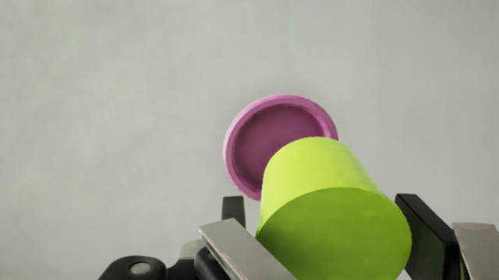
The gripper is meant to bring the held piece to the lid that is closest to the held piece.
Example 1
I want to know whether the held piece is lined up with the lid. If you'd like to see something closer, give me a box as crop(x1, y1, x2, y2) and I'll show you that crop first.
crop(210, 30, 460, 280)
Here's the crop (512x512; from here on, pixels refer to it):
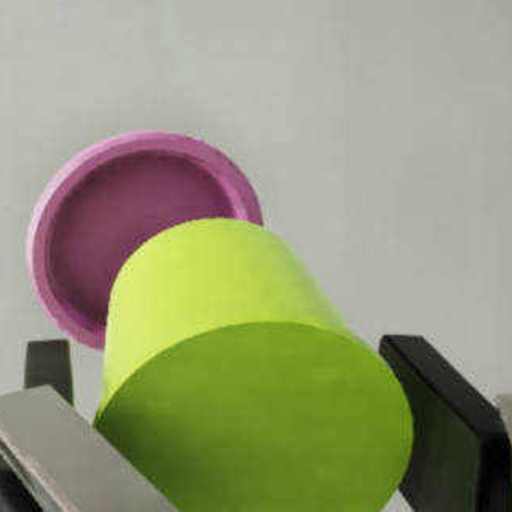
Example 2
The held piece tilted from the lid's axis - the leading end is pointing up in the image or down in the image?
Up
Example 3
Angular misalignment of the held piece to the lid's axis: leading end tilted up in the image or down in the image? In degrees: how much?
10° up
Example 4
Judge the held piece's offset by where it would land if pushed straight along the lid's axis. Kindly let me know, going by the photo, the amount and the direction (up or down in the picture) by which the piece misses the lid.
Down, 4.5 mm
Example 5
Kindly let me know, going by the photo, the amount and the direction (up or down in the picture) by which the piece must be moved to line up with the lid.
Up, 4.5 mm
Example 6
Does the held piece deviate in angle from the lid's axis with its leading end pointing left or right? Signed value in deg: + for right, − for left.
4
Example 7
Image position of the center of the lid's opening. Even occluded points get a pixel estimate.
(147, 247)
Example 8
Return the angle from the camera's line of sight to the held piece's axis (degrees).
30
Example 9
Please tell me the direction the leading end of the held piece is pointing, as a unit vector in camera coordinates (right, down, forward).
[-0.06, -0.40, 0.91]
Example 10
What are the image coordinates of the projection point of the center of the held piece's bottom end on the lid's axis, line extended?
(172, 280)
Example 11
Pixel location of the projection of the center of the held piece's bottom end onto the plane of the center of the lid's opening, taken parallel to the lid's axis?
(179, 266)
